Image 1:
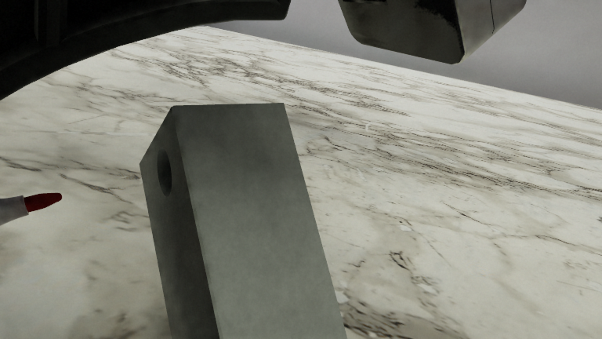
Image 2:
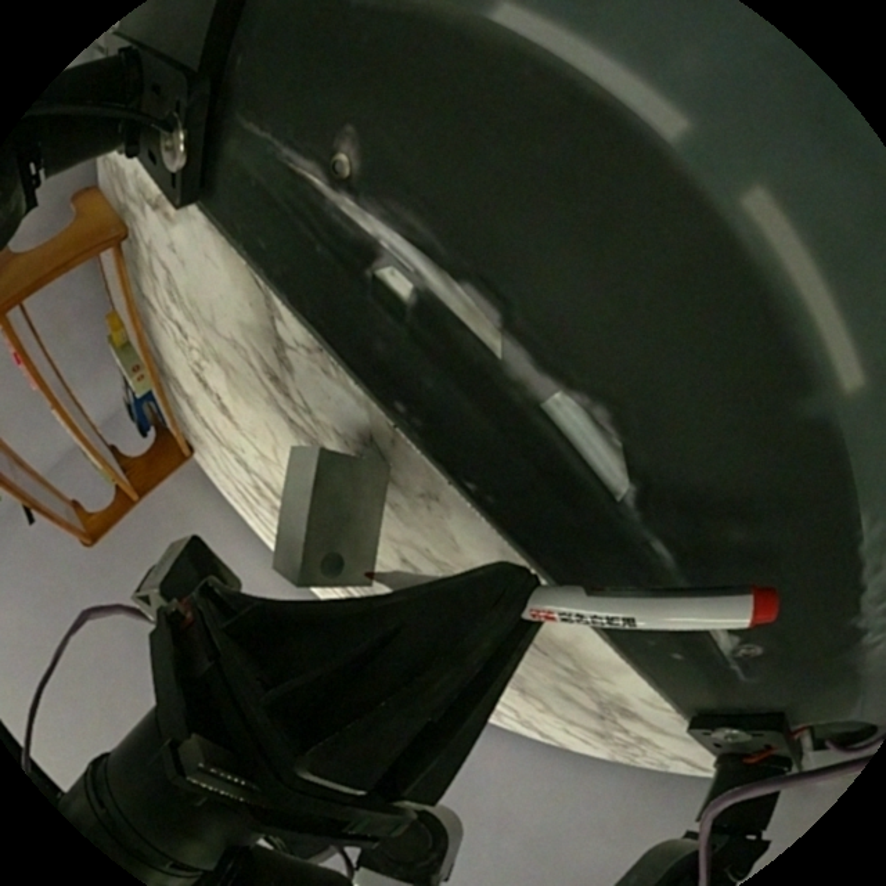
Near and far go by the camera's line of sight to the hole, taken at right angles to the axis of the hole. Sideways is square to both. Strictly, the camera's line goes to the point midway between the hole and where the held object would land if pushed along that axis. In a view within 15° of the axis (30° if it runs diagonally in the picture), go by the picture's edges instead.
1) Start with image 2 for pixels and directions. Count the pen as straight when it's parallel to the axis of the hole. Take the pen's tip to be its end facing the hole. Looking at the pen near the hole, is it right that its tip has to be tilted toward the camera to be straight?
No
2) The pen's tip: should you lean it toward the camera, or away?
away
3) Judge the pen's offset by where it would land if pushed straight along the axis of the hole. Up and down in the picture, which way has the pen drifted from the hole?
Up
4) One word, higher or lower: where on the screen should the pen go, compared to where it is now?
lower
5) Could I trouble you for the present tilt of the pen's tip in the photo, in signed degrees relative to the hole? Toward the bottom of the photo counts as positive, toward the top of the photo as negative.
+9°
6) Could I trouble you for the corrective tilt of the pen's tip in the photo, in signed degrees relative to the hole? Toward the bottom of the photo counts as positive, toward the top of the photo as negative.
-9°
